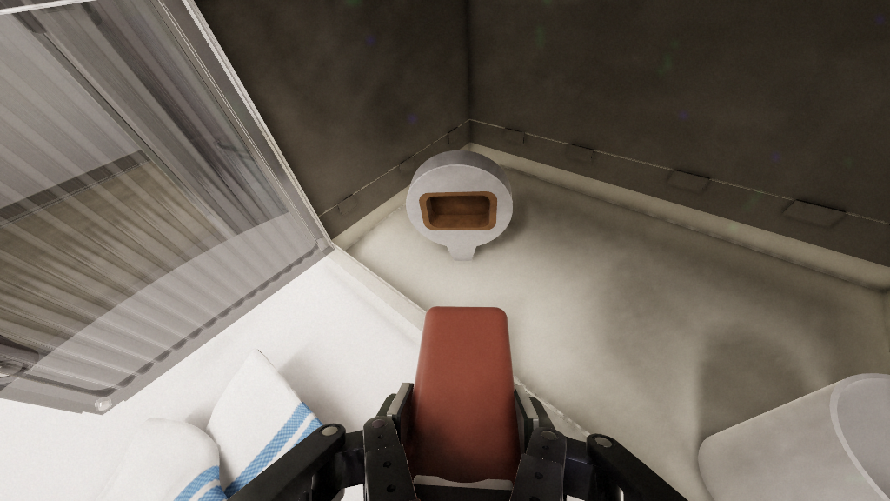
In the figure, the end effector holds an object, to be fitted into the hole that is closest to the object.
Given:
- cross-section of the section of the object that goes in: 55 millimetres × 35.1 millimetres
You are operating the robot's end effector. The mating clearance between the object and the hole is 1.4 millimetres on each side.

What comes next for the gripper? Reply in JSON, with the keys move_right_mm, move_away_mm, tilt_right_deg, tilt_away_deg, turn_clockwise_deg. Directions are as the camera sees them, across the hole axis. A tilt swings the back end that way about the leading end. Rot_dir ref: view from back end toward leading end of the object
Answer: {"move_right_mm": -13.1, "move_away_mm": -9.9, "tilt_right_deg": -1, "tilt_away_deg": 6, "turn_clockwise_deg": -1}
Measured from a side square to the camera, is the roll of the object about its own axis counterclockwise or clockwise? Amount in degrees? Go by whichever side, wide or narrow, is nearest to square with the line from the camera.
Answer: 3 deg counterclockwise
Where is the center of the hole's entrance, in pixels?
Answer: (458, 212)
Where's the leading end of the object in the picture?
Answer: (466, 316)
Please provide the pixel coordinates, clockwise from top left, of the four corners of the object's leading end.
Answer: (430, 304), (501, 305), (499, 328), (434, 326)
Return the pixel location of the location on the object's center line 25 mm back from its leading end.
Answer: (465, 350)
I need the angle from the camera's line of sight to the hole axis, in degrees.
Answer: 41
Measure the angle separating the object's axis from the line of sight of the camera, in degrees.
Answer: 56
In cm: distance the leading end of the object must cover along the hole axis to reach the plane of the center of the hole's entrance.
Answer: 10.0 cm
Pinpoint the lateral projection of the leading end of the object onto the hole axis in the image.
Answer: (447, 308)
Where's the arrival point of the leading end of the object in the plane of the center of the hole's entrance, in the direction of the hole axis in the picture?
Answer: (471, 221)
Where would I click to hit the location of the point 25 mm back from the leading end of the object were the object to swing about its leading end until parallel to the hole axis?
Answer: (464, 351)
